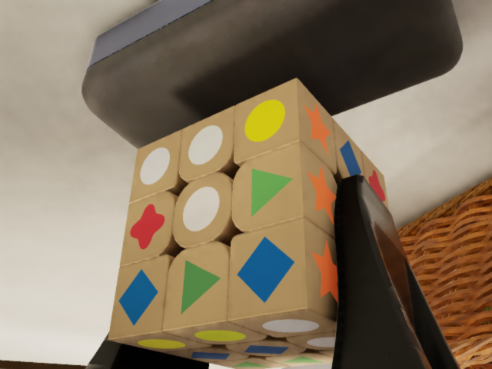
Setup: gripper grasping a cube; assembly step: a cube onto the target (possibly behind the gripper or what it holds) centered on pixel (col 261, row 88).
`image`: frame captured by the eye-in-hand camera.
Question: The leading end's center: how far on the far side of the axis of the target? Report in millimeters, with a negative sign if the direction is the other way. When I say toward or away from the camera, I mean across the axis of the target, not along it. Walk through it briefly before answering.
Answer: Leading end at (264, 162), target at (261, 88)
Gap along the axis ≈ 18.9 mm
Pushed straight on, it lands at (262, 115)
Its miss has a component of 27.3 px farther from the camera
Scale that way ≈ 2.1 px/mm
Offset = 27.3 / 2.1 = 13.0 mm
So: 13.0

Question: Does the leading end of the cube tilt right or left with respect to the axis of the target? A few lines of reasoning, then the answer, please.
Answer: Leading end at (264, 162)
50 mm back along its center line: (264, 325)
If it were straight, that would be at (273, 323)
The difference has a component of 8.9 px left
At about 3.89 px/mm, that's 8.9 / 3.89 = 2.3 mm
Its tail end leans asin(2.3 / 50) = 3° that way, so its leading end points right
So: Right

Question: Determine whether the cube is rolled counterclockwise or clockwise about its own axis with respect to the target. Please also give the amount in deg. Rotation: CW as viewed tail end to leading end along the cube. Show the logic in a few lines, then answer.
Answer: Across its leading end, its midline runs from (197, 186) to (347, 133)
Matched to the target, that would run from (192, 183) to (350, 137)
So it's rolled about 5° counterclockwise
So: 5° counterclockwise

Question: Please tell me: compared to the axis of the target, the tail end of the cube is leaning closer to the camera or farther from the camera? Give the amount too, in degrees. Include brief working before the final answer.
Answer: If it were straight, the cube would be seen about 55° from end-on
It's seen about 58° from end-on
Its tail end leans 58 - 55 = 3° farther from the camera, so its leading end points closer to the camera
So: 3° farther

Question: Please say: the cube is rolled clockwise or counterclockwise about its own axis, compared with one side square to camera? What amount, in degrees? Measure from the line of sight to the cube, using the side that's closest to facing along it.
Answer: 34° counterclockwise
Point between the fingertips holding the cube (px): (269, 230)
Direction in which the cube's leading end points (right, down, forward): [0.02, -0.87, 0.49]
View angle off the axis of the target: 47°
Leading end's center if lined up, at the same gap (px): (264, 136)
